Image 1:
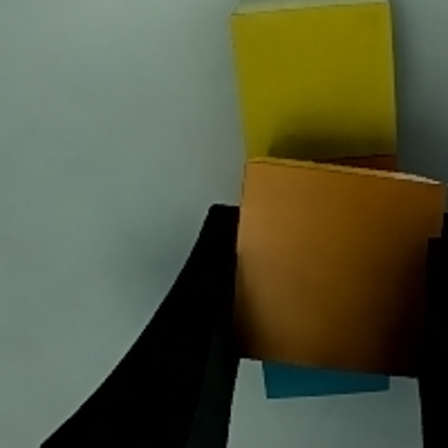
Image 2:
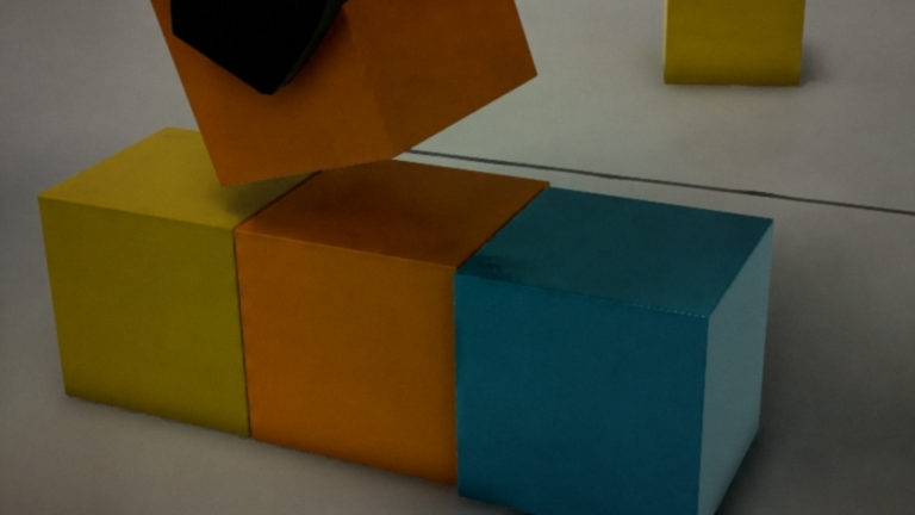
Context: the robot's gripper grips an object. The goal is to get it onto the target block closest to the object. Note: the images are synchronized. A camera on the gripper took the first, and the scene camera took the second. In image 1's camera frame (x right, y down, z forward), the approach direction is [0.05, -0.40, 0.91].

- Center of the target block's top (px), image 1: (326, 229)
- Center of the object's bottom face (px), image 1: (327, 242)
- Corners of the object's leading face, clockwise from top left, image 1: (259, 155), (414, 174), (392, 325), (241, 307)
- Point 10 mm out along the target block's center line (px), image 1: (328, 246)
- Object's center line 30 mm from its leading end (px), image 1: (332, 264)
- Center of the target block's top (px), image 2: (397, 204)
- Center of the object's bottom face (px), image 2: (380, 131)
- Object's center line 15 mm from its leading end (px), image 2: (350, 45)
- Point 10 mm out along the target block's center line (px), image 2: (395, 148)
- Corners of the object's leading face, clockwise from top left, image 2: (220, 187), (368, 109), (539, 75), (395, 158)
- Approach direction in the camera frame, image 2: [0.02, 0.91, 0.40]
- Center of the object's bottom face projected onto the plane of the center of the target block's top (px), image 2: (383, 202)
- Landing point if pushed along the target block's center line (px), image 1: (325, 220)
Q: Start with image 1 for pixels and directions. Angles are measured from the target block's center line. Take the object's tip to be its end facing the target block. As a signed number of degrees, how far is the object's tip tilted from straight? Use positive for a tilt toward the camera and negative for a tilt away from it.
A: -19°
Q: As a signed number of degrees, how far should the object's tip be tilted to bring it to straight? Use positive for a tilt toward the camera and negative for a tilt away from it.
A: +19°
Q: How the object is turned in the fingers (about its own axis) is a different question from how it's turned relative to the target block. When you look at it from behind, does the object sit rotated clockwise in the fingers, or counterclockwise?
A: clockwise
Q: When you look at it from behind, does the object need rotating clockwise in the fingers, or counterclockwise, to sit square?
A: counterclockwise
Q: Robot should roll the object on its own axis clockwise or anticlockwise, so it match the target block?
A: anticlockwise
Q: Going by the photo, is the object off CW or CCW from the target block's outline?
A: It's off 12° CW.
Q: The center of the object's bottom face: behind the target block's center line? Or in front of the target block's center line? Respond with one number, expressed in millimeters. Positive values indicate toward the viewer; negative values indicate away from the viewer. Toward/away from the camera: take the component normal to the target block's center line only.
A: 2.6
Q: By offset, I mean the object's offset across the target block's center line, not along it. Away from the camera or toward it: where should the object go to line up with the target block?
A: Away from it
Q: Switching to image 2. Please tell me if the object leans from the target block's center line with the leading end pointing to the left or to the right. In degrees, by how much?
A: Right, 17°
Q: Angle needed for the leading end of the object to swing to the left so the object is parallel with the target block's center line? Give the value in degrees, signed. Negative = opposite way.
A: 17
